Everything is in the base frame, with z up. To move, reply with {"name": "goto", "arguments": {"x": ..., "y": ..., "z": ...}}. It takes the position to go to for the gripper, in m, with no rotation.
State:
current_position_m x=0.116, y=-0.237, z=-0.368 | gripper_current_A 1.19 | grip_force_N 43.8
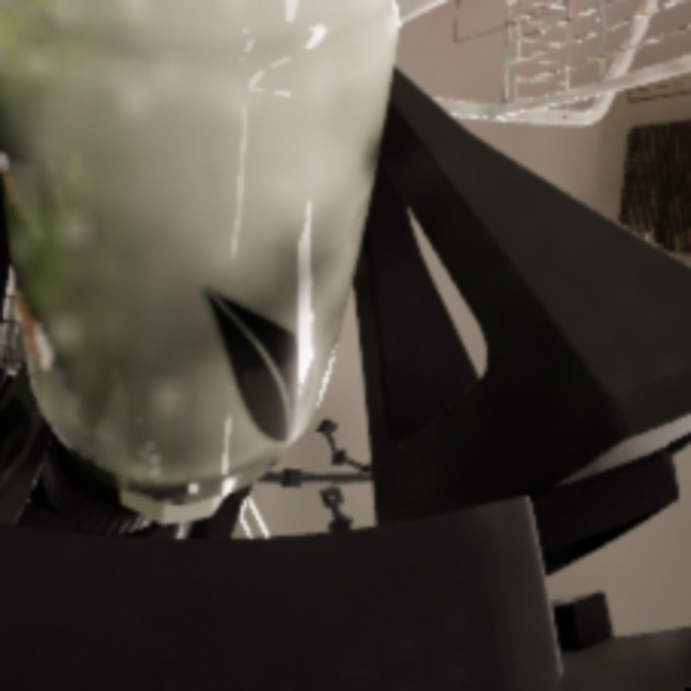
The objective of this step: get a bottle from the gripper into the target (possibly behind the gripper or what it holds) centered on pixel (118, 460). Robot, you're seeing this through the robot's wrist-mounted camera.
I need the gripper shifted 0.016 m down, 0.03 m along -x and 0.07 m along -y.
{"name": "goto", "arguments": {"x": 0.086, "y": -0.307, "z": -0.384}}
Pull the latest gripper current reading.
1.19 A
